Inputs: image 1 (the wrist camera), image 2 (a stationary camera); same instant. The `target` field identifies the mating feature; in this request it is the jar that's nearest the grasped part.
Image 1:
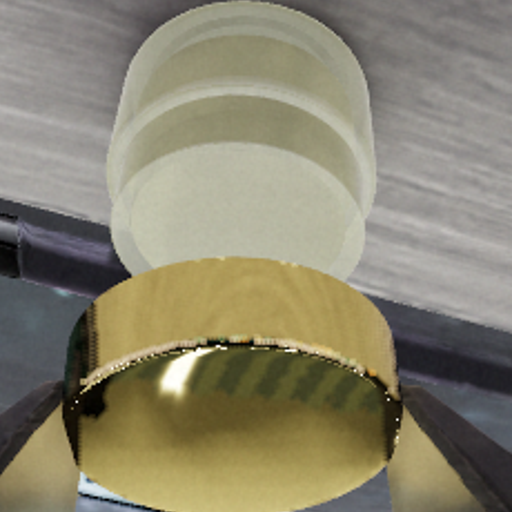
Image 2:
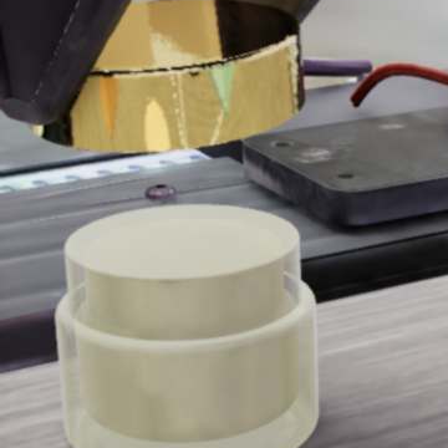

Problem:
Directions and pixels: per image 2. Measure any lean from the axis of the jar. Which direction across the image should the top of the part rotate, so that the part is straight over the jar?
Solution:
Right

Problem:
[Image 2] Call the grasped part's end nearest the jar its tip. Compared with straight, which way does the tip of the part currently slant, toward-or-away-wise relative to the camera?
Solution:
Away from the camera

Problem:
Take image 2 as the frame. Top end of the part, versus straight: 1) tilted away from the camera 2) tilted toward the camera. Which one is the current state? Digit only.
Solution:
2

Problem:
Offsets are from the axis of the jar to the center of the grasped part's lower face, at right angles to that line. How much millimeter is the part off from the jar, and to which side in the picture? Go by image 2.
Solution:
2 mm to the left

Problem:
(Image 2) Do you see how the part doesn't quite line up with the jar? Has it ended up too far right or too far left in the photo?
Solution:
It's ended up too far left.

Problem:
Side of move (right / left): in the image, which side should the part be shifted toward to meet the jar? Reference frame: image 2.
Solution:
Right

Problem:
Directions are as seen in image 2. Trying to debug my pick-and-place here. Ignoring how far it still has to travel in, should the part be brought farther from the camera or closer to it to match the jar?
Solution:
Closer

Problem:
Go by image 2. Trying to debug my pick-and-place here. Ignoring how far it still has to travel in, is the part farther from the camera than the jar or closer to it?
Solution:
Farther
